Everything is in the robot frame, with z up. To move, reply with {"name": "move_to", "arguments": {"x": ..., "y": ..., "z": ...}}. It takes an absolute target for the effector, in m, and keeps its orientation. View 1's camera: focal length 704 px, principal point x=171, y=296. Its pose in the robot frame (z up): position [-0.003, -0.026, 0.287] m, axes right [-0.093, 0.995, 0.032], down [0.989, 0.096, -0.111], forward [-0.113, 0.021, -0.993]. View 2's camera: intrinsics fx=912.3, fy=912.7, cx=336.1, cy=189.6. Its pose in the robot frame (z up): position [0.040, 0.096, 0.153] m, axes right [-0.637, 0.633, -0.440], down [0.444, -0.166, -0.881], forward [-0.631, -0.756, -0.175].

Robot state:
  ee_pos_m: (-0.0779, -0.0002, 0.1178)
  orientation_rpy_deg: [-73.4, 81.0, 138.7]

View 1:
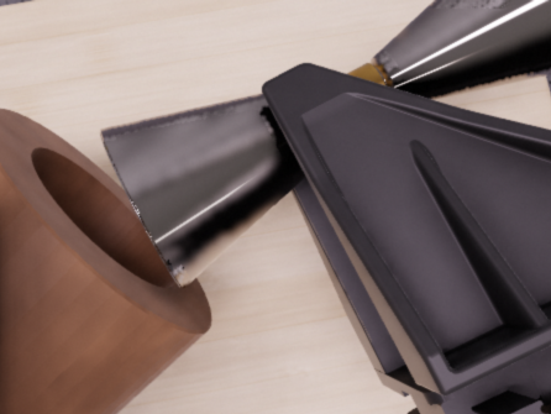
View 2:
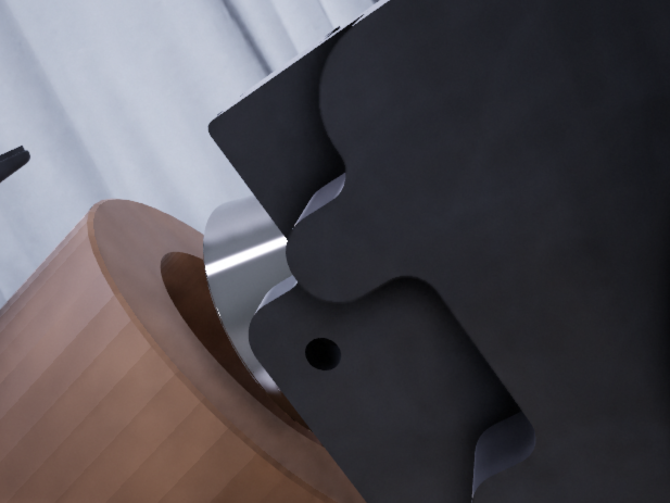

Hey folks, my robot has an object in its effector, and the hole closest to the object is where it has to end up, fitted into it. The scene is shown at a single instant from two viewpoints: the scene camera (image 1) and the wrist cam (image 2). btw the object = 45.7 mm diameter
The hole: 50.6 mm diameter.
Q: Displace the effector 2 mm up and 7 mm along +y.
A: {"name": "move_to", "arguments": {"x": -0.0779, "y": 0.0068, "z": 0.1198}}

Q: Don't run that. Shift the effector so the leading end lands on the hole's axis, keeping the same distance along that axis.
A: {"name": "move_to", "arguments": {"x": -0.0825, "y": -0.0040, "z": 0.1156}}
